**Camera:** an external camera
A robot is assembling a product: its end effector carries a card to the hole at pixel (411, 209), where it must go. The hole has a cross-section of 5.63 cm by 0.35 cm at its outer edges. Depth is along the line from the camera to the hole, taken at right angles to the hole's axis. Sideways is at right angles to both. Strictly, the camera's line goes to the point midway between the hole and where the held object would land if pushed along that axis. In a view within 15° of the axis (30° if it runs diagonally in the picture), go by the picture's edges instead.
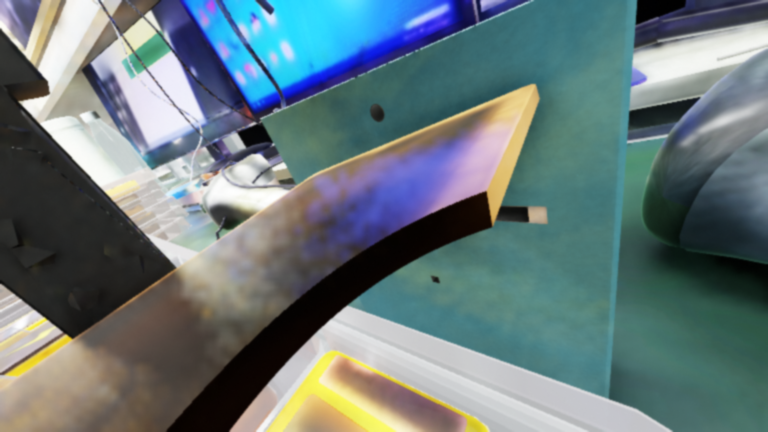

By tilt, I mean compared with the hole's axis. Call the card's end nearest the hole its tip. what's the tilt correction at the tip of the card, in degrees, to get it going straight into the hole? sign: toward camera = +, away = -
+5°
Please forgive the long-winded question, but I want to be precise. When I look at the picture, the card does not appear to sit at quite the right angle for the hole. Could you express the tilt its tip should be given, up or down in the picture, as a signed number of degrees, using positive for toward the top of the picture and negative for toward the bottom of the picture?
-3°
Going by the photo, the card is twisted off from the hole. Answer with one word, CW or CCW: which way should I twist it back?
CW
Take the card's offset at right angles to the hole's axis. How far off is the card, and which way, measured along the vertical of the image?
13.9 mm toward the top
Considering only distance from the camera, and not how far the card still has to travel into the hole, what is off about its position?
It is too close to the camera
